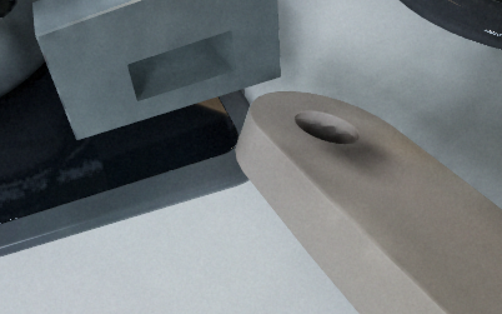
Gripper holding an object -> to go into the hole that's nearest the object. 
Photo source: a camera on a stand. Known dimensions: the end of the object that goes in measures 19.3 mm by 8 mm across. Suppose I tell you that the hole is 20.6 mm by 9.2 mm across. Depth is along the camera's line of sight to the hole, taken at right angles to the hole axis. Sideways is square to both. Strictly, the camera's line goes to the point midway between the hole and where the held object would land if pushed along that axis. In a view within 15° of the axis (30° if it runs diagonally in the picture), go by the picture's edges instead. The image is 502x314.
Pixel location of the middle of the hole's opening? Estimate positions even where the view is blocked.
(182, 67)
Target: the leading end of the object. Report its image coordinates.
(277, 111)
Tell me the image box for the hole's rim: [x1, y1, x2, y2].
[127, 29, 236, 101]
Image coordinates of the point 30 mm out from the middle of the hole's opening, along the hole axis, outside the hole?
(260, 168)
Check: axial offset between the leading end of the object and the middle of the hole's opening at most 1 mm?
No
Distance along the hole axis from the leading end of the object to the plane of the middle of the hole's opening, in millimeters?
17.3 mm
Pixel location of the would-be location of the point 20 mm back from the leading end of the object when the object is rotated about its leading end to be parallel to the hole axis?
(370, 203)
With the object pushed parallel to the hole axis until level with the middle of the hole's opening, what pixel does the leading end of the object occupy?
(228, 63)
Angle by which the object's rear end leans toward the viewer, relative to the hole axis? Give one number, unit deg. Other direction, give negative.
-0.9
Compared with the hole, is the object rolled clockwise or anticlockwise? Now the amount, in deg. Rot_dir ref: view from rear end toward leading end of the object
Clockwise, 20.7 degrees
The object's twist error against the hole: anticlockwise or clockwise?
The twist error is clockwise.
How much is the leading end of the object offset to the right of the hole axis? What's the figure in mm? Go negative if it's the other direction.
7.0
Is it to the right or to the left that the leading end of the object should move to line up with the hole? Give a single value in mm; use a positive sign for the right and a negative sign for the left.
-7.0
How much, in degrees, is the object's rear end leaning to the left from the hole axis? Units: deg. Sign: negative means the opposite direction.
-0.1
